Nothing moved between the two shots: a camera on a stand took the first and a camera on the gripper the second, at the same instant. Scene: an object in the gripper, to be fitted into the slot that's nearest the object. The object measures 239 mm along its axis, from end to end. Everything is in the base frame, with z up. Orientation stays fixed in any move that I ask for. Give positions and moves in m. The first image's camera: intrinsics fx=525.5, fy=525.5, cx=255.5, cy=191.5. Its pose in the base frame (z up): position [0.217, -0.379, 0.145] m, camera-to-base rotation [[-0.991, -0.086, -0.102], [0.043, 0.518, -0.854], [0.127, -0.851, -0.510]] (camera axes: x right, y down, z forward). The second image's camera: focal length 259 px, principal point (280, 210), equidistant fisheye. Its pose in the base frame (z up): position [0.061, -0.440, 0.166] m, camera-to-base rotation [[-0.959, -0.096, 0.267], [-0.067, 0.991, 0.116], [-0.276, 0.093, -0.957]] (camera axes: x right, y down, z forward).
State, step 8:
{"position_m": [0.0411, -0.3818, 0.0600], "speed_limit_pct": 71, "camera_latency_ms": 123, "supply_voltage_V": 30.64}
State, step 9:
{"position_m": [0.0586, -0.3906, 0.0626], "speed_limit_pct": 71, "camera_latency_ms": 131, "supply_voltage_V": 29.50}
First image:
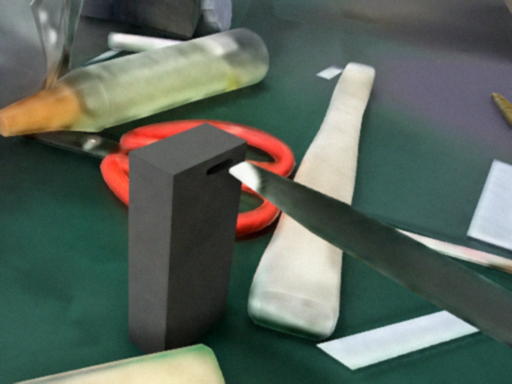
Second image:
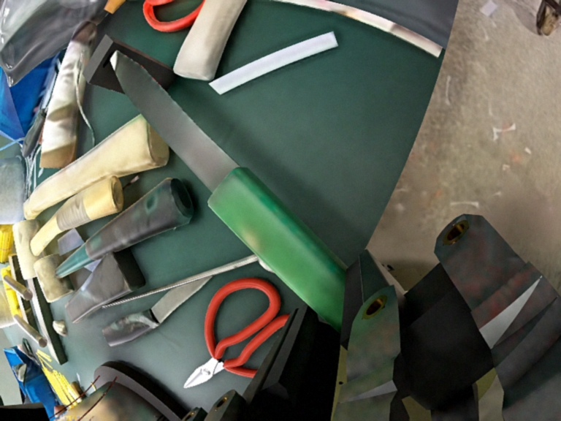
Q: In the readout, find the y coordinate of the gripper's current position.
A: -0.3906

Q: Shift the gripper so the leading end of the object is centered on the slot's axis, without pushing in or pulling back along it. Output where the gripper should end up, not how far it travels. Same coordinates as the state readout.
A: [0.0618, -0.3867, 0.0630]
